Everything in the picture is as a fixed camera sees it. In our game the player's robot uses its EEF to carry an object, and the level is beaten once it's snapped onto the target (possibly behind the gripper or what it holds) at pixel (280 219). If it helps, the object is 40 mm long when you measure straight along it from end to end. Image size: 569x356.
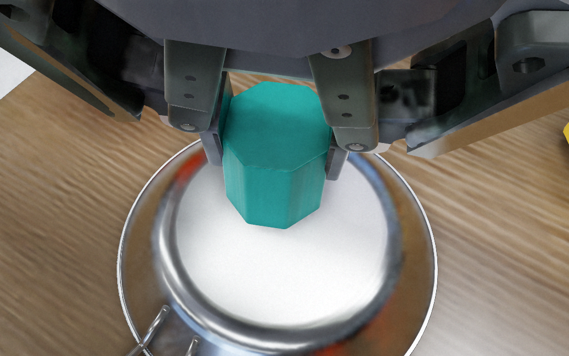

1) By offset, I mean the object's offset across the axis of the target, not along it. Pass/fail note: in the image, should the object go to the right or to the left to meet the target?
To the right
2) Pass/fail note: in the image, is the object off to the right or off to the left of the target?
Off to the left
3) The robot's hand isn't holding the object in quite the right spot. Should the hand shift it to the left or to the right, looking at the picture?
It should shift it to the right.
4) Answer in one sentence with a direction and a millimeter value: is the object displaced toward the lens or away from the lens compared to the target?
It is displaced 13.4 mm away from the lens.
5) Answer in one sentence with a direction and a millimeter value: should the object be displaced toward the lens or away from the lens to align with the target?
It should be displaced 13.4 mm toward the lens.
